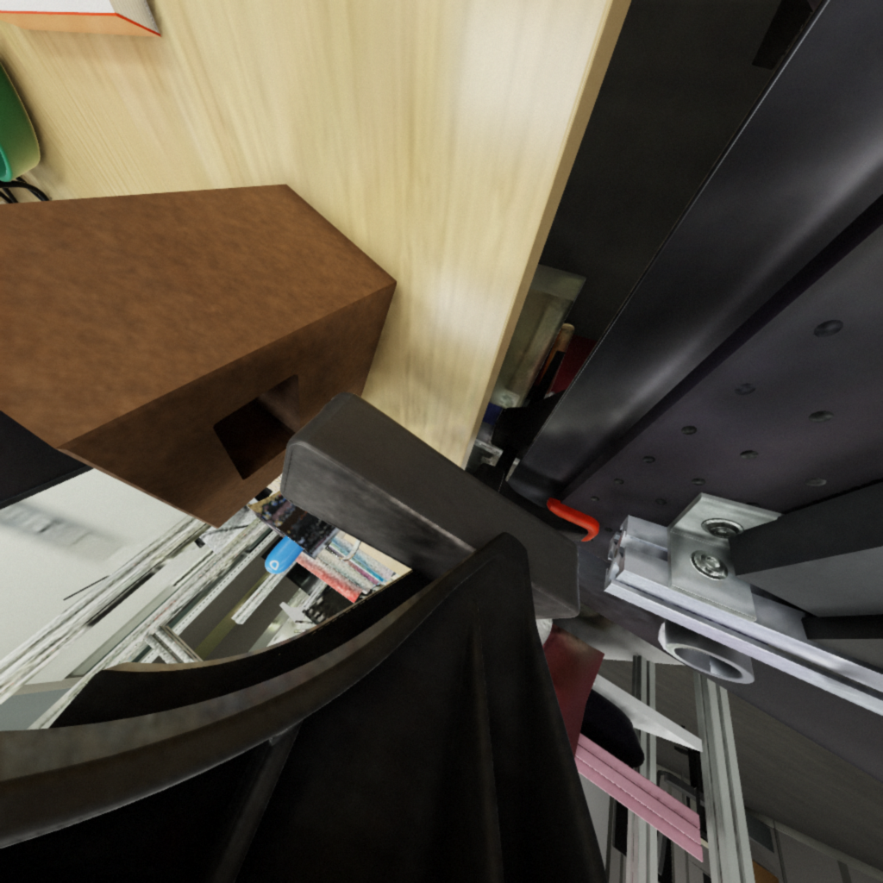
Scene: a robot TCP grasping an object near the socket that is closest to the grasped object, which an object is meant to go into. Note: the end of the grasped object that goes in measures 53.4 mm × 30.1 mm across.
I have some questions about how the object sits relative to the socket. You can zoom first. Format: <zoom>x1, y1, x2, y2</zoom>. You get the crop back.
<zoom>140, 250, 680, 790</zoom>
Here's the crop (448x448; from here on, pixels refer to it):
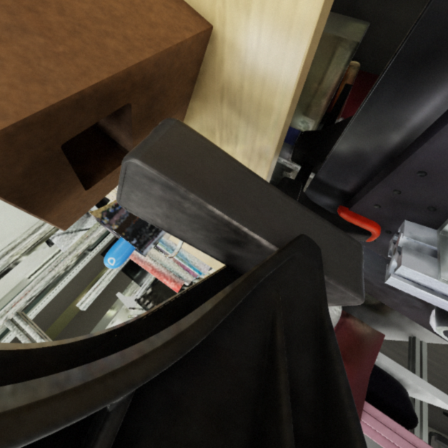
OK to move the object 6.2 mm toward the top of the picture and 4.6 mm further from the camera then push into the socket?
No. That move goes the wrong way. Tilt the object's rear end 6° toward the bottom of the picture and 3° nearer to the camera, pivoting on its leading end. Turn it 9° anticlockwise, as seen from its rear end. Move the object 6.2 mm toward the bottom of the picture and 4.6 mm further from the camera. Then push it straight in.
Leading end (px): [137, 159]
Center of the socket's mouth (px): [106, 152]
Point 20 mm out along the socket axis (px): [139, 178]
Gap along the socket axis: 14.5 mm
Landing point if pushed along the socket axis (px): [113, 140]
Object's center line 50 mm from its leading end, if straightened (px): [217, 222]
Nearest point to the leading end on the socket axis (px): [130, 171]
